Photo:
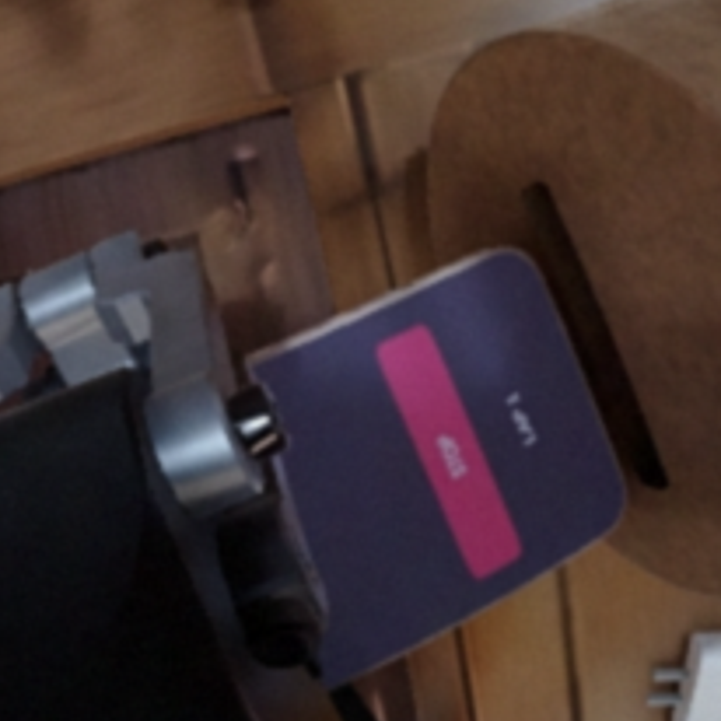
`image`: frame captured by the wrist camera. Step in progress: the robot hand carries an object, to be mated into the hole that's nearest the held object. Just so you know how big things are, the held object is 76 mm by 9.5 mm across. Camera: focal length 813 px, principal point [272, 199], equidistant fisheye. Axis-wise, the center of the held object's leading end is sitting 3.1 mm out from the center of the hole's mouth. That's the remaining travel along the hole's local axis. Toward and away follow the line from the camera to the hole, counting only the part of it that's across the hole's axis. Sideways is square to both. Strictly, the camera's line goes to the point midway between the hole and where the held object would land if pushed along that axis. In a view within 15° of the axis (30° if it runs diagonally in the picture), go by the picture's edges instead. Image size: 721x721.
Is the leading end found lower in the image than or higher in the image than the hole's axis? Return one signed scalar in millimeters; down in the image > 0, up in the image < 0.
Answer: 5
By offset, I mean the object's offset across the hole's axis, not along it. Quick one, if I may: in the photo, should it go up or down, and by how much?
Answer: Up, 5 mm
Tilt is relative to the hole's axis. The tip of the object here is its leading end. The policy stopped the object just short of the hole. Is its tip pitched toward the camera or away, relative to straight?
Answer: Its tip is pitched toward the camera.
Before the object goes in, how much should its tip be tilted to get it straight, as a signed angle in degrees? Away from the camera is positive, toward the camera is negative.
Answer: +3.0°
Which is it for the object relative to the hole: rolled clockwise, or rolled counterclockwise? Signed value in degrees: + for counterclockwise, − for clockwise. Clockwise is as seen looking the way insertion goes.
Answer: 0.5
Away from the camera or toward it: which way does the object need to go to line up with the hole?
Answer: toward
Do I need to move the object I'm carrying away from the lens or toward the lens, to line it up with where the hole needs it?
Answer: I need to move it toward the lens.
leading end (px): [580, 377]
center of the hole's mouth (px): [599, 341]
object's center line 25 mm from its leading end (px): [494, 426]
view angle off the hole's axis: 58.2°
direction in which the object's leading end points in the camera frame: [0.90, -0.37, 0.21]
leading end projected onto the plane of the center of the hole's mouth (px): [590, 371]
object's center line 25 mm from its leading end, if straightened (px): [497, 428]
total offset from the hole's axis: 11 mm
